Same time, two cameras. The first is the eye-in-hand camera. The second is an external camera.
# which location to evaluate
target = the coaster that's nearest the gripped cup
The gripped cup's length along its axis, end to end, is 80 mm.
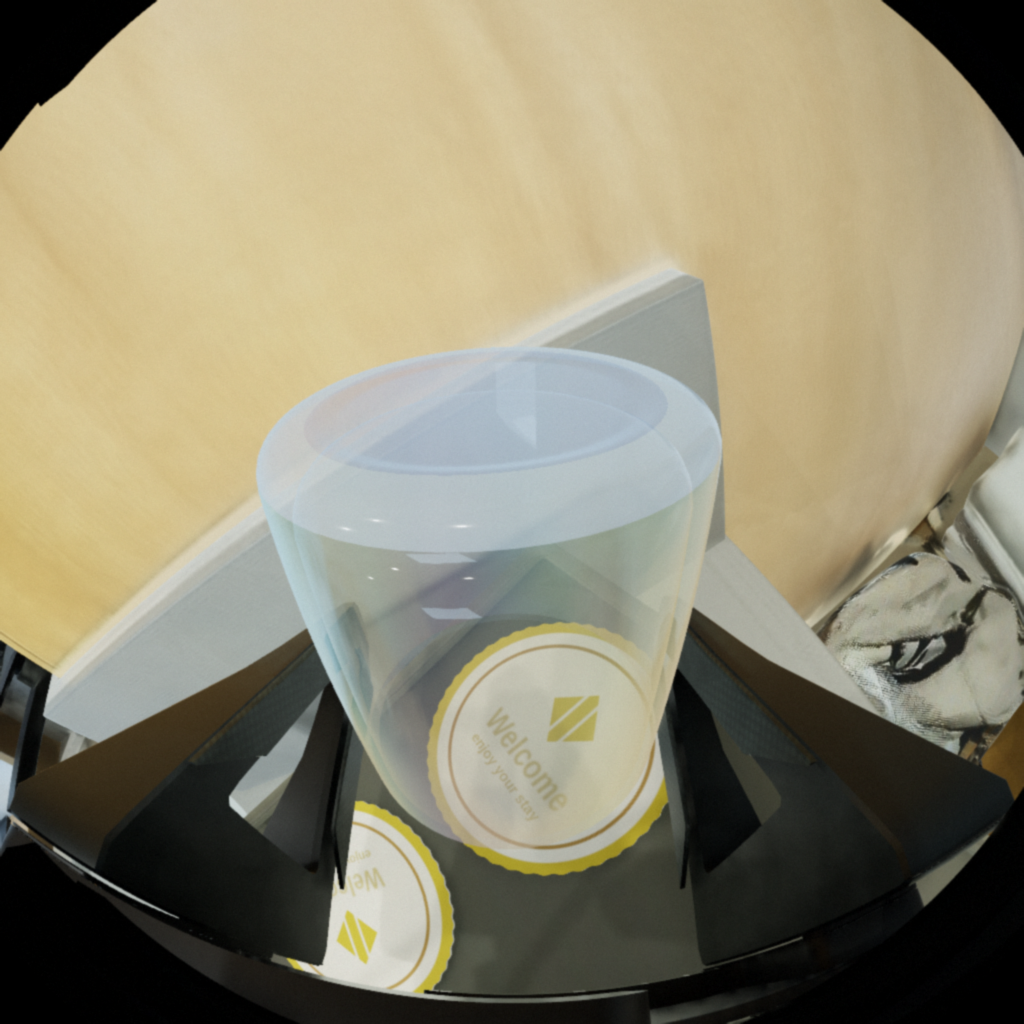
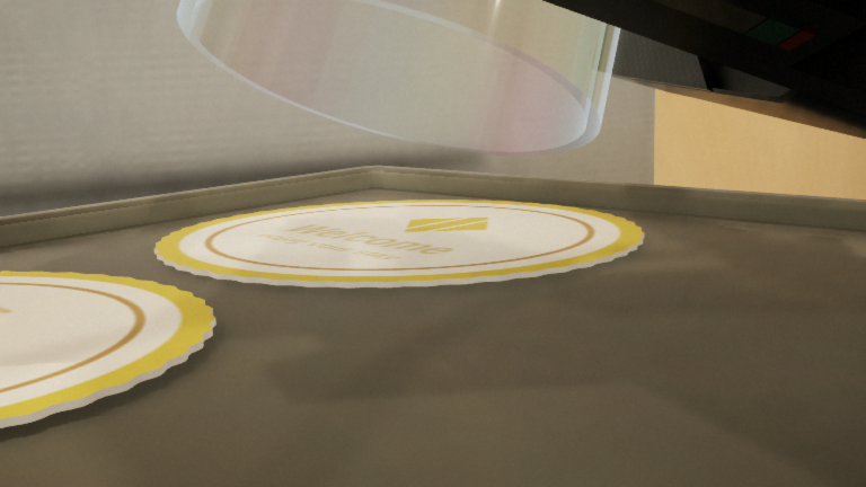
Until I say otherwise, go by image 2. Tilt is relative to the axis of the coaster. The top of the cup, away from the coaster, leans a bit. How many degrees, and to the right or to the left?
16° to the right
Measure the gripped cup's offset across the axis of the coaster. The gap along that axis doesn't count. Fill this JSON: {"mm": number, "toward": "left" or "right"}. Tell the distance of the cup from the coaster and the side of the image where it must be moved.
{"mm": 1.3, "toward": "right"}
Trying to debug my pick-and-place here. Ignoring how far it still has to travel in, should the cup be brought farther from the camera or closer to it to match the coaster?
Closer
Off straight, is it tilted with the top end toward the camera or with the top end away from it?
Top away
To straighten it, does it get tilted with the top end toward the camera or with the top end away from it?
Top toward
